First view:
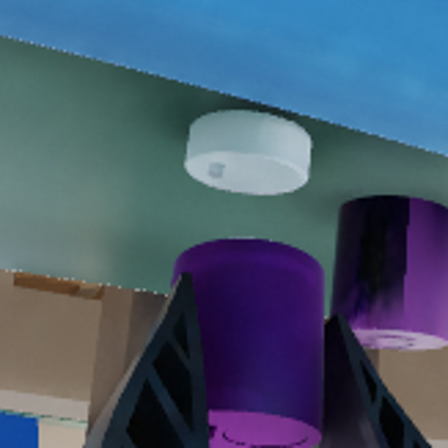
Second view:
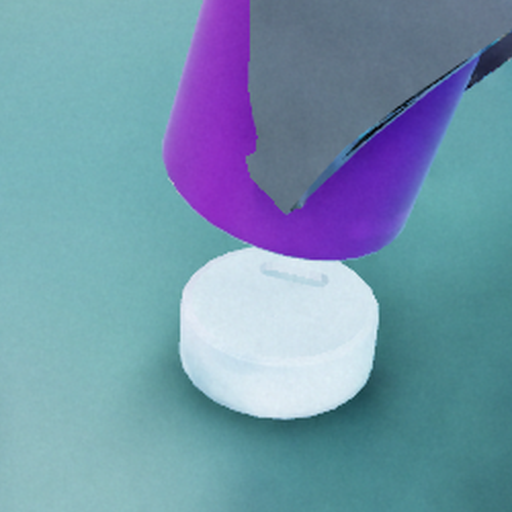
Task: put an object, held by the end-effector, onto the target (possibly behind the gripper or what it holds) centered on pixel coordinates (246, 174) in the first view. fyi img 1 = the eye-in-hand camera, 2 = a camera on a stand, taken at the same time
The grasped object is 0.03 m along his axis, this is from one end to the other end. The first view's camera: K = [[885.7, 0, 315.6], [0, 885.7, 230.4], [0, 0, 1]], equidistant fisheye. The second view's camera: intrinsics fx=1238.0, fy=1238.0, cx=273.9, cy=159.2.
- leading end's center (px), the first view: [248, 273]
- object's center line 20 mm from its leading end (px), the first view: [242, 378]
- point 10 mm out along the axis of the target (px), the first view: [240, 226]
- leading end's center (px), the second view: [286, 175]
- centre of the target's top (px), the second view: [280, 300]
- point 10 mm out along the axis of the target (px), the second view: [285, 228]
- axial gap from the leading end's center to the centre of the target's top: 18 mm
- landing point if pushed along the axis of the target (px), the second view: [275, 312]
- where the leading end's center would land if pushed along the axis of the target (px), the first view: [259, 176]
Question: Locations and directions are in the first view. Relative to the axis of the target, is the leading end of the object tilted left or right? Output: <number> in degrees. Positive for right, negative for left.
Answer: -2
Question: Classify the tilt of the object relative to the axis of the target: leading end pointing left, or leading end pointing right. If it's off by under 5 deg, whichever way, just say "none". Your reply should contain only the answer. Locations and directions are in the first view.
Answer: none
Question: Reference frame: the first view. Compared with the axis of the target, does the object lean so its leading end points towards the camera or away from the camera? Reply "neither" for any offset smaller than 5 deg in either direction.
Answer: away
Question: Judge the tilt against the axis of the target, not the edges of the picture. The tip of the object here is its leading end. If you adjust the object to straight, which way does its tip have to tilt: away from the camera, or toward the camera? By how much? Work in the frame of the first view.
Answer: Toward the camera, 13 degrees
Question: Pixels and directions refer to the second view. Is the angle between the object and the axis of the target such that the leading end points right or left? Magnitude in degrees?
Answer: 13 deg left
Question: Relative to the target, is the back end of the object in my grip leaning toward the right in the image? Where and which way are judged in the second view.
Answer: Yes
